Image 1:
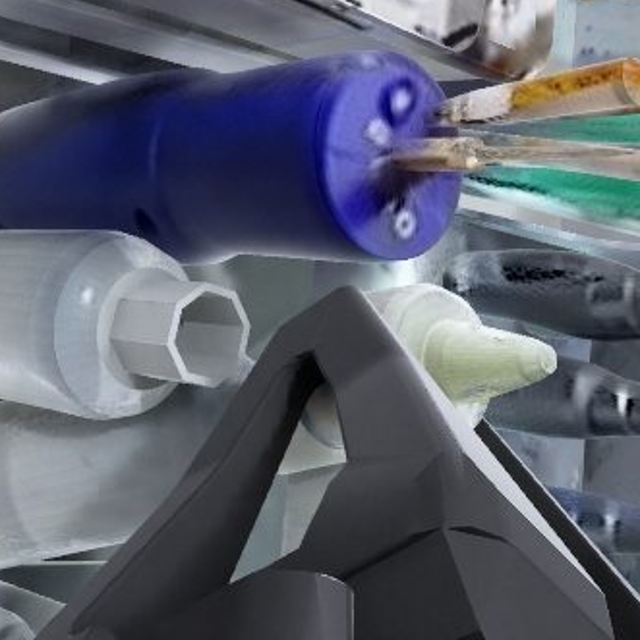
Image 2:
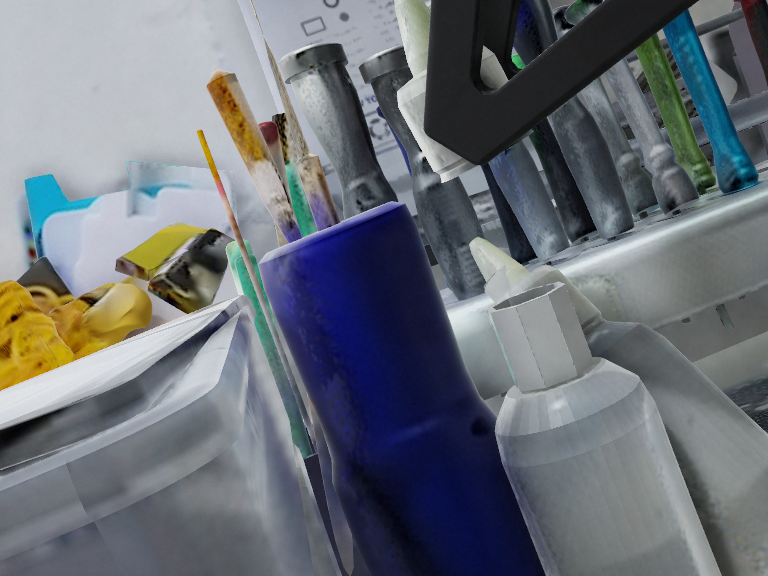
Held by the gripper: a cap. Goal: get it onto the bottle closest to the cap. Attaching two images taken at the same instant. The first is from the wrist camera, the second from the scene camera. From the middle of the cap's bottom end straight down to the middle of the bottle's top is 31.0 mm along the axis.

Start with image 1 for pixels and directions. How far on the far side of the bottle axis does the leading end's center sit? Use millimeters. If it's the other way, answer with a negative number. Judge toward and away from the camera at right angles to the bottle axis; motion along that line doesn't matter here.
2
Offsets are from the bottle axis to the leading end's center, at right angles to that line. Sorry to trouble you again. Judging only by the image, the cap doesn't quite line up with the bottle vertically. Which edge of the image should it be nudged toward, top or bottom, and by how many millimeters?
Top, 4 mm
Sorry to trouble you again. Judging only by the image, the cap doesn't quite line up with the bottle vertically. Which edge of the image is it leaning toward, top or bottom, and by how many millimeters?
Bottom, 4 mm
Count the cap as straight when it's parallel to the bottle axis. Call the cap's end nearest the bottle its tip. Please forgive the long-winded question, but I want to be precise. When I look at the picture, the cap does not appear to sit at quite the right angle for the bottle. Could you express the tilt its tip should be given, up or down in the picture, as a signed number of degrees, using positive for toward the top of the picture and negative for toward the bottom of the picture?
+9°
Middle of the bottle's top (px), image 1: (209, 334)
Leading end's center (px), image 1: (340, 372)
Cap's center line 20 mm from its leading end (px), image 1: (436, 363)
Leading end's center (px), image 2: (487, 156)
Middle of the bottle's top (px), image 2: (525, 296)
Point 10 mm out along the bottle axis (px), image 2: (508, 253)
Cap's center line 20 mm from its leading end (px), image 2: (442, 74)
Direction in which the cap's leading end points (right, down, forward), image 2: [0.49, 0.86, 0.13]
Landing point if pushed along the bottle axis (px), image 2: (537, 290)
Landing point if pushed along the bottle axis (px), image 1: (217, 356)
